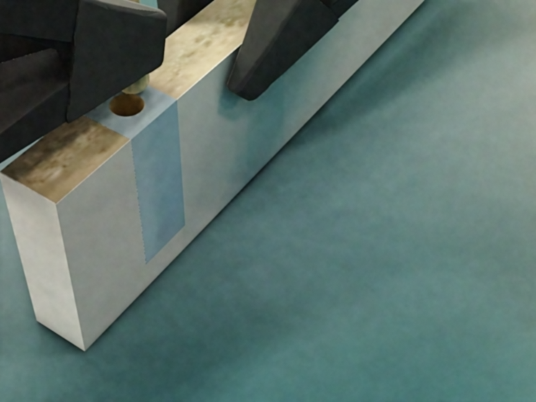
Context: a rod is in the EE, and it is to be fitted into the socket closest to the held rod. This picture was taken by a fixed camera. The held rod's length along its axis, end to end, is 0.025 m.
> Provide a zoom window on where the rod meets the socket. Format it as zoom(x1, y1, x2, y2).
zoom(60, 50, 160, 150)
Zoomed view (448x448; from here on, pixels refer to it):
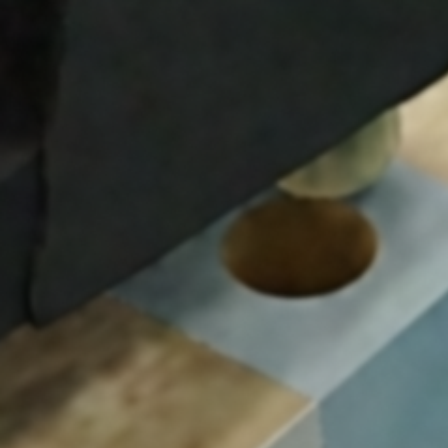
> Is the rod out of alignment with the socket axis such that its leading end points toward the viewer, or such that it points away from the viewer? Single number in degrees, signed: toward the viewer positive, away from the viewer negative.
3
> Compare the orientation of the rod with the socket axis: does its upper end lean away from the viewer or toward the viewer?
Away
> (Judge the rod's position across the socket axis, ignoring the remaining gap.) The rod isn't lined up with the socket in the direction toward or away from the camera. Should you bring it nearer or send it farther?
Nearer
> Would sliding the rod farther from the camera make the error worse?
Yes
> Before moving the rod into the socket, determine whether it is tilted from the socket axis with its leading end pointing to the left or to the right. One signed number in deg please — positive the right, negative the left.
3
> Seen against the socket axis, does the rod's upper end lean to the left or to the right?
Left
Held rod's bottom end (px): x=329, y=160
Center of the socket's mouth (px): x=300, y=247
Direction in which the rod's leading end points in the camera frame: [0.02, 0.72, 0.69]
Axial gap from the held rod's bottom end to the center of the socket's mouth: 1.6 mm
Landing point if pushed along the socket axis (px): x=331, y=183
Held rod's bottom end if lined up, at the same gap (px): x=298, y=223
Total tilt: 4 degrees
